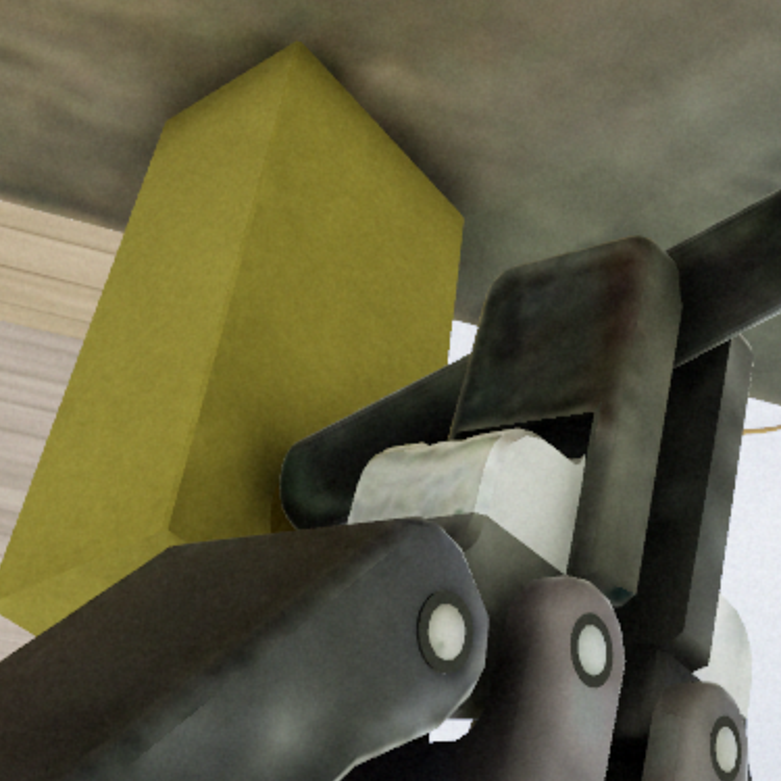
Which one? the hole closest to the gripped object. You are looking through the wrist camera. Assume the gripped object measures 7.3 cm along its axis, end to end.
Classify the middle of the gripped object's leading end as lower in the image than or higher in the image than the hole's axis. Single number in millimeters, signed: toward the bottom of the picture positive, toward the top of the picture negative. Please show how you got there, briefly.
Leading end at (301, 494), hole at (308, 527)
Gap along the axis ≈ 1.1 mm
Pushed straight in, it lands at (294, 497)
Its miss has a component of 33.2 px toward the top of the picture
Scale that way ≈ 8.23 px/mm
Offset = 33.2 / 8.23 = 4.0 mm
=> -4.0

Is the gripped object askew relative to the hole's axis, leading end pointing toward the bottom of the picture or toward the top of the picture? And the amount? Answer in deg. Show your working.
Leading end at (301, 494)
50 mm back along its center line: (647, 318)
If it were straight, that would be at (658, 345)
The difference has a component of 29.4 px toward the top of the picture
At about 9.5 px/mm, that's 29.4 / 9.5 = 3.1 mm
Its tail end leans asin(3.1 / 50) = 4° that way, so its leading end points toward the bottom of the picture
=> down, 4°

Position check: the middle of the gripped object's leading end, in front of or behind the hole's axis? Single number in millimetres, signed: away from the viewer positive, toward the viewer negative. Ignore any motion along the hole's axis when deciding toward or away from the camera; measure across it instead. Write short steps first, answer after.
Leading end at (301, 494), hole at (308, 527)
Gap along the axis ≈ 1.1 mm
Pushed straight in, it lands at (294, 497)
Its miss has a component of 1.7 px toward the viewer
Scale that way ≈ 5.03 px/mm
Offset = 1.7 / 5.03 = 0.3 mm
=> -0.3
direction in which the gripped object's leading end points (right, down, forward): [-0.79, 0.43, 0.43]
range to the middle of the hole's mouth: 16.8 cm
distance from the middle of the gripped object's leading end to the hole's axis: 4.0 mm
